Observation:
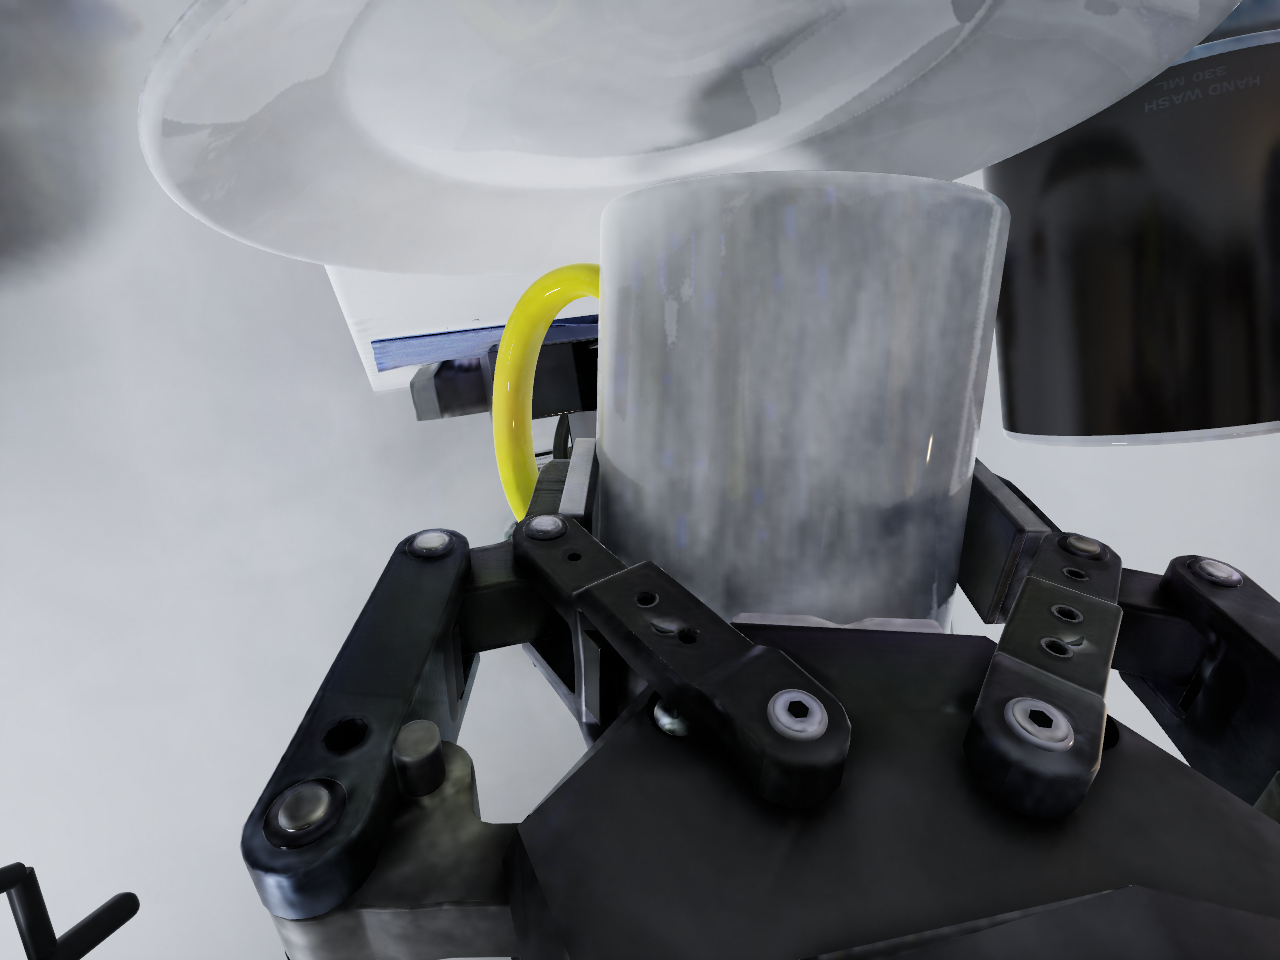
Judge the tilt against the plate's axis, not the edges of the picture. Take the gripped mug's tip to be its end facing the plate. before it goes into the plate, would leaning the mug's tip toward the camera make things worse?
yes
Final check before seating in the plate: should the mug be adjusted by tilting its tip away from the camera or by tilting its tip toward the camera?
It should be adjusted by tilting its tip 2° away from the camera.
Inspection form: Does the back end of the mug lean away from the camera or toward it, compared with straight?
The back end leans 2° away from the camera.
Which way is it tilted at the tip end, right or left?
right
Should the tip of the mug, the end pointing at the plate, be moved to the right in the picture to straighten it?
No
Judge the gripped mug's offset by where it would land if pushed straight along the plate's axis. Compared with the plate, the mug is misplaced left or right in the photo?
Right
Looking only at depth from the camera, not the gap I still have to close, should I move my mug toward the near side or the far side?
Toward the far side.
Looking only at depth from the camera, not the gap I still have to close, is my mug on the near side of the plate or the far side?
It's on the near side.
